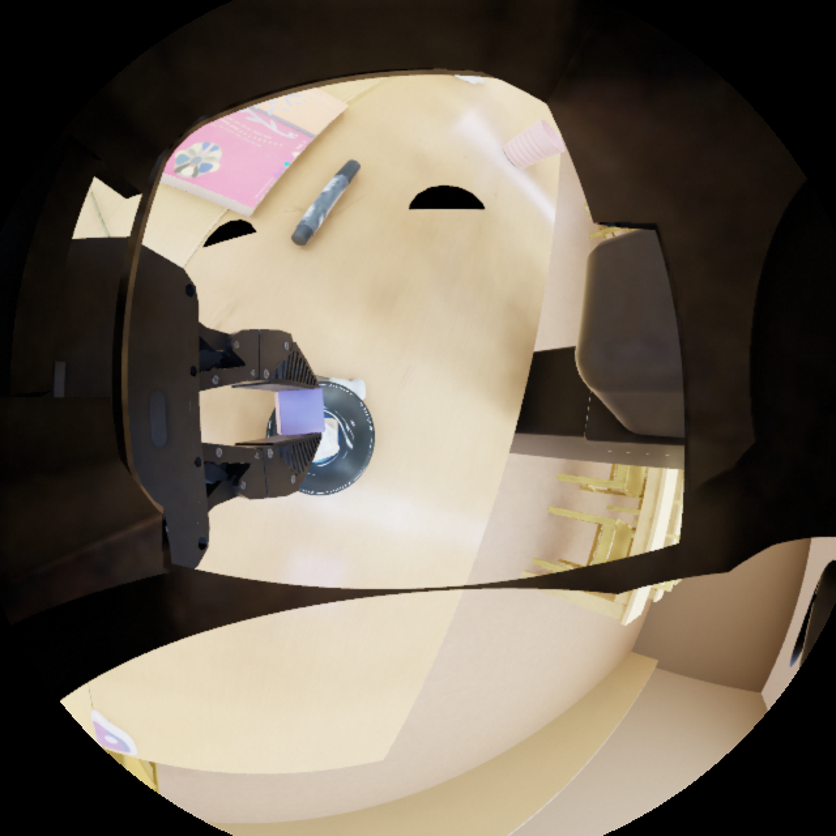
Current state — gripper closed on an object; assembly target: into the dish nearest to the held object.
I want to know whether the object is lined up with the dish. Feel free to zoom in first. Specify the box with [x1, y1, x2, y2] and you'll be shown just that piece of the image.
[140, 270, 430, 560]
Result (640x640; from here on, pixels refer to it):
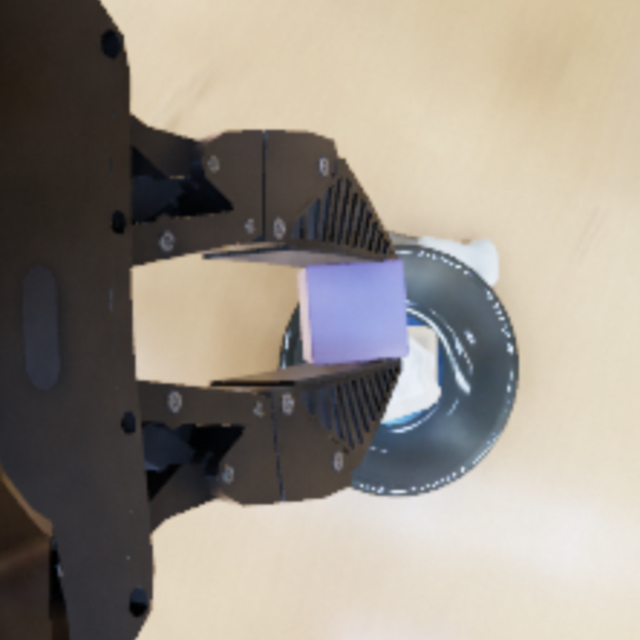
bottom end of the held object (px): [343, 313]
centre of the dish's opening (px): [406, 373]
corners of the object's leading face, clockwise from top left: [297, 271], [384, 266], [389, 352], [303, 360]
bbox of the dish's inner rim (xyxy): [293, 258, 509, 485]
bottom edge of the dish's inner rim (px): [395, 487]
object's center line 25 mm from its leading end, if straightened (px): [362, 312]
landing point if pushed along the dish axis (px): [331, 313]
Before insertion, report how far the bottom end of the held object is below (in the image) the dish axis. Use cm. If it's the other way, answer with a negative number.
-1.8
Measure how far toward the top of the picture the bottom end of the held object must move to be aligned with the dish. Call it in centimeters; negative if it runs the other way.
-1.8
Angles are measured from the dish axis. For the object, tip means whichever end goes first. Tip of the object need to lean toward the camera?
Yes
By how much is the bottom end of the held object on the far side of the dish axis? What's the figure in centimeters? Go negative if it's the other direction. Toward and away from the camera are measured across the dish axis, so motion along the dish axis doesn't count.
-3.1
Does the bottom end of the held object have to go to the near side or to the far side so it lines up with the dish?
far side
